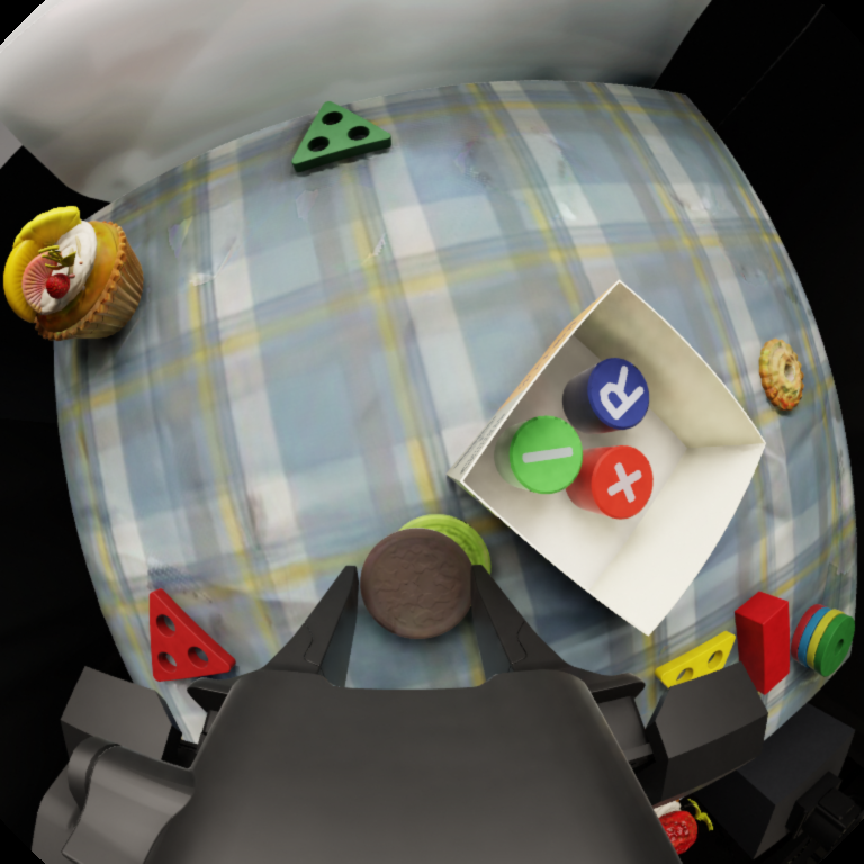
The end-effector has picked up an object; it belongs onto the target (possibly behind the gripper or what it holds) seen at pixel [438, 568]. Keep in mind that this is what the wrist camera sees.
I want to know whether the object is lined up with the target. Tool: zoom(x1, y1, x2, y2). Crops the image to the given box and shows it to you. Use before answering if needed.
zoom(280, 430, 540, 690)
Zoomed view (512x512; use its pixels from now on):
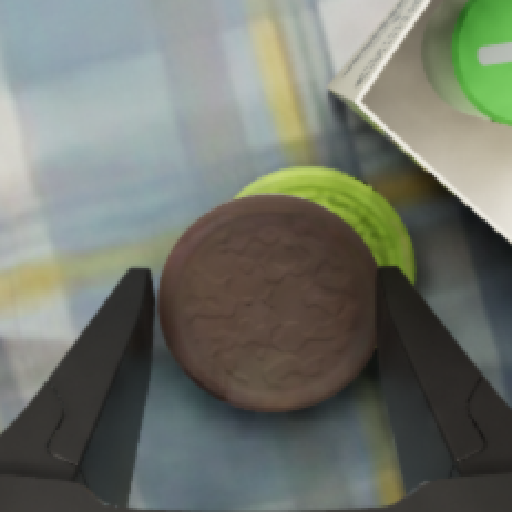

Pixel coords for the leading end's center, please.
(271, 300)

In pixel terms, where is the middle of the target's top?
(311, 273)

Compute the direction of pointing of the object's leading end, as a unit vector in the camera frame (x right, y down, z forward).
[-0.04, 0.20, 0.98]

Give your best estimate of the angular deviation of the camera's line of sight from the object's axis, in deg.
10°

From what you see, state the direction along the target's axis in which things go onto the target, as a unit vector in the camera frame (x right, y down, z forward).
[-0.04, 0.07, 1.00]

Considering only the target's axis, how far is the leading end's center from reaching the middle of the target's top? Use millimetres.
5.4 mm

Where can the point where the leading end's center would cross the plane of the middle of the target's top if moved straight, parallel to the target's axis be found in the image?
(271, 293)

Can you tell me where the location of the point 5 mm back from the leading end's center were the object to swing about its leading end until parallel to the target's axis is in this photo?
(271, 308)

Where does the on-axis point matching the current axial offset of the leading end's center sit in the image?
(313, 280)

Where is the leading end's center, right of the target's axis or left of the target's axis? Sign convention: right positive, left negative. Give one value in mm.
-8.9

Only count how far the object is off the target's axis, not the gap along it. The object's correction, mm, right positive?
8.9 mm

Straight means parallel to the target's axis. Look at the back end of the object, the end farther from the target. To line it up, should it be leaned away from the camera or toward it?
Away

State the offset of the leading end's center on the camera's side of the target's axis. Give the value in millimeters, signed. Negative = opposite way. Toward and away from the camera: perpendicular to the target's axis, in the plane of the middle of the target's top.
-3.4

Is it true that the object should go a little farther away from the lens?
No
